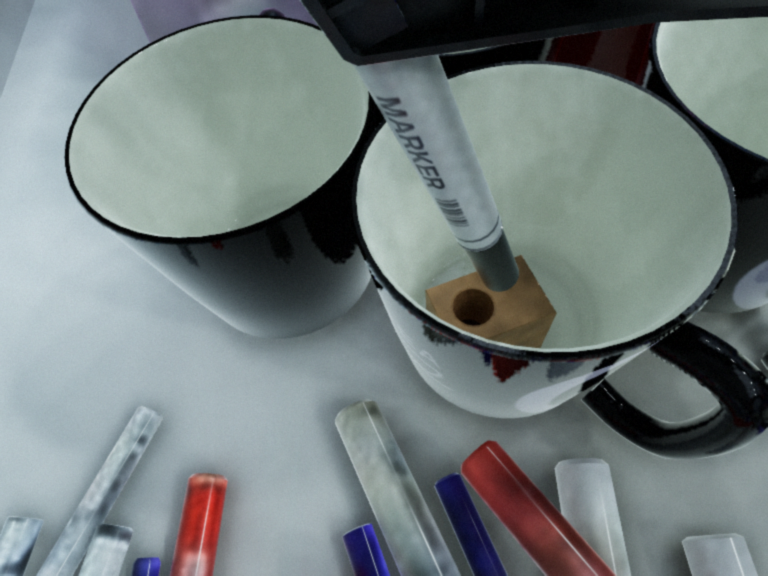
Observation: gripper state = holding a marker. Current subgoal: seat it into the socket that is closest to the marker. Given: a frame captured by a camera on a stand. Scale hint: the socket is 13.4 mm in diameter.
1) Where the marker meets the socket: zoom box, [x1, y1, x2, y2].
[350, 150, 620, 420]
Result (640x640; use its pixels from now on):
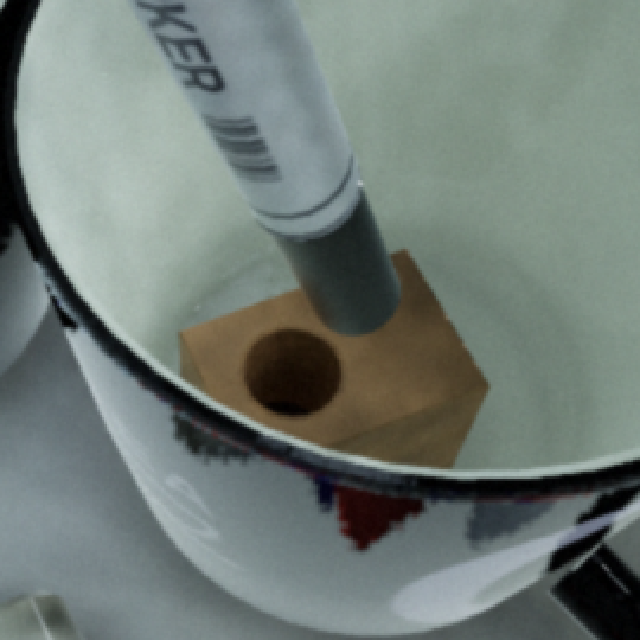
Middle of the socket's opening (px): [292, 372]
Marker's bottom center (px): [356, 296]
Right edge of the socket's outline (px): [341, 380]
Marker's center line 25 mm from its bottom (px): [310, 201]
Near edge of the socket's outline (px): [284, 415]
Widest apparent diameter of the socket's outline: 98 px
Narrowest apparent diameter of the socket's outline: 85 px
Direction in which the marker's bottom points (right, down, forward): [0.38, 0.35, 0.86]
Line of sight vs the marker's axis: 25 deg
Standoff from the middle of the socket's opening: 28.9 mm
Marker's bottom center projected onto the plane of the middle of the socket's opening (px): [333, 402]
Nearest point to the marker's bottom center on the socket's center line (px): [307, 262]

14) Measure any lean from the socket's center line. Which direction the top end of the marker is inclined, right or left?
It is inclined to the left.

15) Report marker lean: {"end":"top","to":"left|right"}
{"end":"top","to":"left"}

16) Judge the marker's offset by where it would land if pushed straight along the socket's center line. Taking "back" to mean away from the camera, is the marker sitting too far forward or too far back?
too far forward

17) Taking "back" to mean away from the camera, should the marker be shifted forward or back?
back

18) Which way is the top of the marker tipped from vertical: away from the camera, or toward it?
toward
